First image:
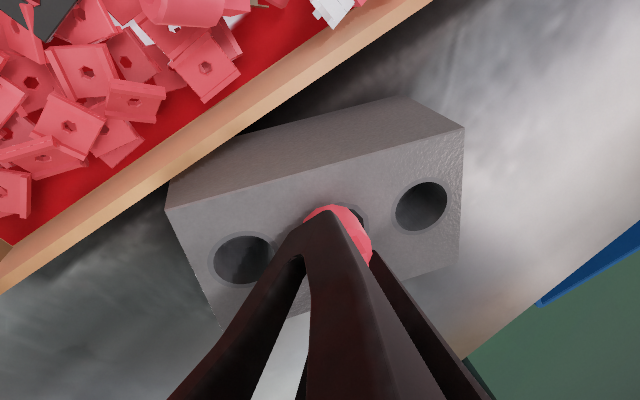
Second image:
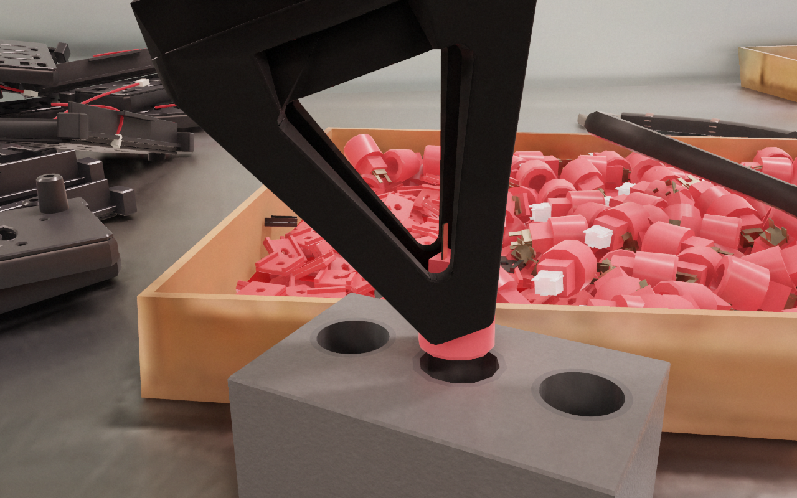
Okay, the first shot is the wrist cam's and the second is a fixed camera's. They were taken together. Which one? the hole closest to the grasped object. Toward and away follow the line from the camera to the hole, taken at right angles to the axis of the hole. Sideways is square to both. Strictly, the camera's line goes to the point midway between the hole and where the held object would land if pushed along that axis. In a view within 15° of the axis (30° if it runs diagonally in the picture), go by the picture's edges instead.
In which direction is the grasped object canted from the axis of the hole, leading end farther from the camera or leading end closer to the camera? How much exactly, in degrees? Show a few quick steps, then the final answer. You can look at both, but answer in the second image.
If it were straight, the grasped object would be seen about 62° from end-on
It's seen about 67° from end-on
Its tail end leans 67 - 62 = 5° farther from the camera, so its leading end points closer to the camera
Final answer: closer, 5 degrees
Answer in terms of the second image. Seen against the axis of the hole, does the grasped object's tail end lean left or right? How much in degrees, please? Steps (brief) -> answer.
Leading end at [455, 346]
10 mm back along its center line: [457, 305]
If it were straight, that would be at [456, 306]
The difference has a component of 0.1 px right
At about 4.44 px/mm, that's 0.1 / 4.44 = 0.0 mm
Its tail end leans asin(0.0 / 10) = 0° that way
Final answer: 0 degrees
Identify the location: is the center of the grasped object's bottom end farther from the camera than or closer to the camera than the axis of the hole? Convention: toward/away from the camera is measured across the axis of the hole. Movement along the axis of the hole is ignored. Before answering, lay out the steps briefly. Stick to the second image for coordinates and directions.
The second image: leading end at [455, 346], hole at [459, 362]
The first image: leading end at [328, 229], hole at [336, 233]
Let g be the gap along the axis, d the offset away from the second image's camera, and s the offset to the right in the second image
s ≈ -0.8 mm
In the second image it looks 3.8 mm out along the axis: 0.87 g + 0.49 d = 3.8
In the first image it looks -1.8 mm out along the axis: 0.63 g - 0.77 d - 0.13 s = -1.8
Solving: g = 2.0 mm, d = 4.1 mm
Final answer: farther
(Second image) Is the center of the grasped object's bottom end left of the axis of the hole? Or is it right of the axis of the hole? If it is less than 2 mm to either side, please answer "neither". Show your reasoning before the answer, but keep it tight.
Leading end at [455, 346], hole at [459, 362]
Gap along the axis ≈ 2.0 mm
Pushed straight in, it lands at [455, 353]
Its miss has a component of 3.6 px left
Scale that way ≈ 4.39 px/mm
Offset = 3.6 / 4.39 = 0.8 mm
Final answer: neither
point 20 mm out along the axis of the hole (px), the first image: [359, 277]
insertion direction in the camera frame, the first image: [-0.26, -0.48, 0.84]
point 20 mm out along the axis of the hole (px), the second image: [461, 281]
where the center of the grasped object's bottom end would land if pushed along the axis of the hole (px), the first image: [326, 226]
